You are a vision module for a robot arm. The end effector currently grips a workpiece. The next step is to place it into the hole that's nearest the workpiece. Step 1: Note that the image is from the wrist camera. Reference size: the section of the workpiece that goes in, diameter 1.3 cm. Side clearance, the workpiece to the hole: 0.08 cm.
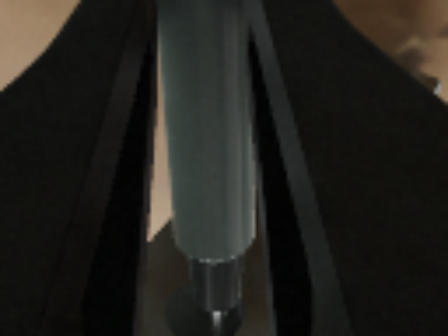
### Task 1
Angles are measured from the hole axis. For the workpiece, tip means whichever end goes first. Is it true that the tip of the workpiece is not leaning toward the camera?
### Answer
No

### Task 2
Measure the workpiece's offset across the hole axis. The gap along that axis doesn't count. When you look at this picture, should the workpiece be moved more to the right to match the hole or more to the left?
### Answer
left

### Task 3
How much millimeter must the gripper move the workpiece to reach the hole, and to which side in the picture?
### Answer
2.4 mm to the left

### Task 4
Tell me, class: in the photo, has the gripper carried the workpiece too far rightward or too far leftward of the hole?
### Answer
It has carried it too far rightward.

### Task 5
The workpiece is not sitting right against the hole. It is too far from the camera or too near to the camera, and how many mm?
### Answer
Too near to the camera, by 4.7 mm.

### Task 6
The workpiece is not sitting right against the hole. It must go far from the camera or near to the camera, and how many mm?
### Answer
Far from the camera, by 4.7 mm.

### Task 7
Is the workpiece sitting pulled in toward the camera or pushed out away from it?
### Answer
Pulled in toward the camera, 4.7 mm.
